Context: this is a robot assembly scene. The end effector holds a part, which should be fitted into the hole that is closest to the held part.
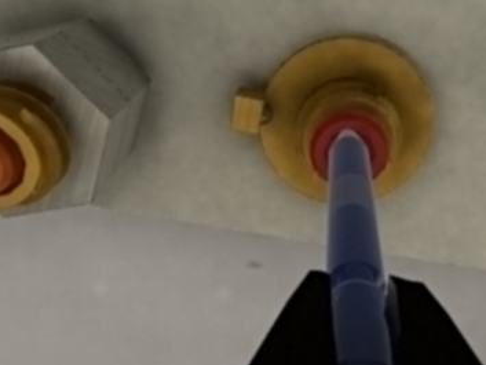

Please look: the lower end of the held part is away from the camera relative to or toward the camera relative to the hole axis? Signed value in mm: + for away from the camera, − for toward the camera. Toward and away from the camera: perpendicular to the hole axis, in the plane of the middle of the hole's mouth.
-5.4

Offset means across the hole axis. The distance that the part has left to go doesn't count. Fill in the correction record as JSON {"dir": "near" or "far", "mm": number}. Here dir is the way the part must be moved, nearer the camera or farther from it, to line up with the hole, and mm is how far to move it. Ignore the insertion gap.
{"dir": "far", "mm": 5.4}

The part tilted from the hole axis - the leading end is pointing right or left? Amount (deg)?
Right, 1.5°

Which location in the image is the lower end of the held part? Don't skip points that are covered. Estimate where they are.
(347, 136)

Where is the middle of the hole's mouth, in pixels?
(349, 153)

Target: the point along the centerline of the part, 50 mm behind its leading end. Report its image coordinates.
(354, 256)

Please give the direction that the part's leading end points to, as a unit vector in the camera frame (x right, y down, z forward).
[0.01, -0.41, 0.91]

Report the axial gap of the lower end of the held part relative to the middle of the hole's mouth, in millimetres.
3.8 mm

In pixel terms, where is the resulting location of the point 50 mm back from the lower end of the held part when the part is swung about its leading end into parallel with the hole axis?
(363, 256)

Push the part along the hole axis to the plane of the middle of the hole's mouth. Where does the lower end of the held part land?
(347, 130)
